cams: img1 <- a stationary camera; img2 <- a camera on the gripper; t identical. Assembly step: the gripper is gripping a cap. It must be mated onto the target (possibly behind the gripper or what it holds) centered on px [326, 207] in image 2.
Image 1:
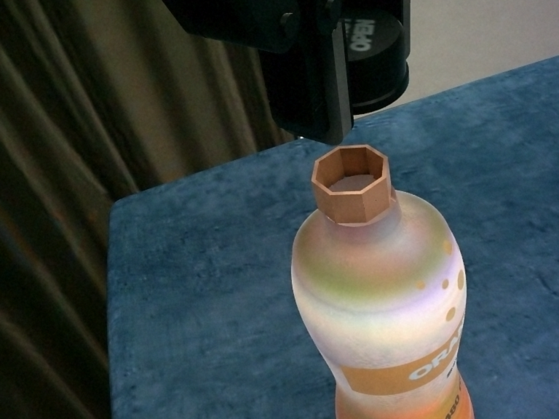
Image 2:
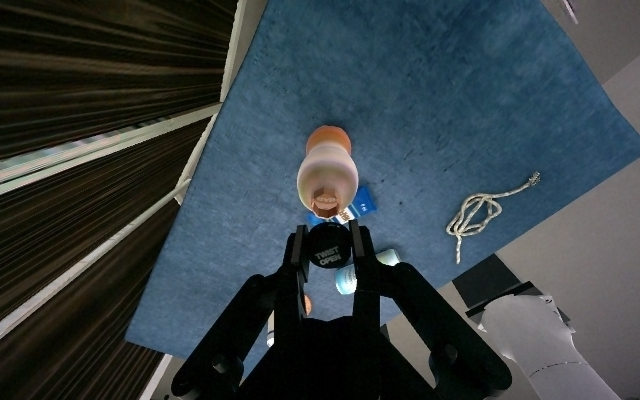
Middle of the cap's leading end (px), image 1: (353, 81)
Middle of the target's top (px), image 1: (349, 168)
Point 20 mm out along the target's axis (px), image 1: (340, 121)
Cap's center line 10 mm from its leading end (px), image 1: (351, 53)
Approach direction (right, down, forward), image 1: [0.21, 0.71, 0.67]
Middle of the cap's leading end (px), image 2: (329, 238)
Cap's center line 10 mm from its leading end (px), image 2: (329, 247)
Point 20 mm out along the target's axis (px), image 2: (326, 220)
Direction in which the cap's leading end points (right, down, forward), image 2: [0.03, -0.56, 0.82]
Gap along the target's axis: 35.1 mm
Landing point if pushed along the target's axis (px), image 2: (329, 212)
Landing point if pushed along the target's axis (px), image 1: (367, 169)

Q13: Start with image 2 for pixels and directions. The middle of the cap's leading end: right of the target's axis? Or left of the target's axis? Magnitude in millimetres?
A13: 2.6 mm right

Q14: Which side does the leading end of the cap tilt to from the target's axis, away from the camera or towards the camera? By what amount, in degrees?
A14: 3.9° towards

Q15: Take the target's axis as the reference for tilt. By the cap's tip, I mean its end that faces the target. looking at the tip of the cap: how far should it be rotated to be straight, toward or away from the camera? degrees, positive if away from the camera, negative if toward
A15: +3.9°

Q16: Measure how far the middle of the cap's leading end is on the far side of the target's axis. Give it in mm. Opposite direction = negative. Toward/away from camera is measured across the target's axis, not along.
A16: 5.8

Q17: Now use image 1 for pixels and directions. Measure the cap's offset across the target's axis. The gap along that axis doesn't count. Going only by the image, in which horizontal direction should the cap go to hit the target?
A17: Leftward

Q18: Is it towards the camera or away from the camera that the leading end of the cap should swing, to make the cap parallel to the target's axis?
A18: Towards

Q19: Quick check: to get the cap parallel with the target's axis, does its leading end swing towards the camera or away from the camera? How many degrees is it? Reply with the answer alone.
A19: 2.6° towards
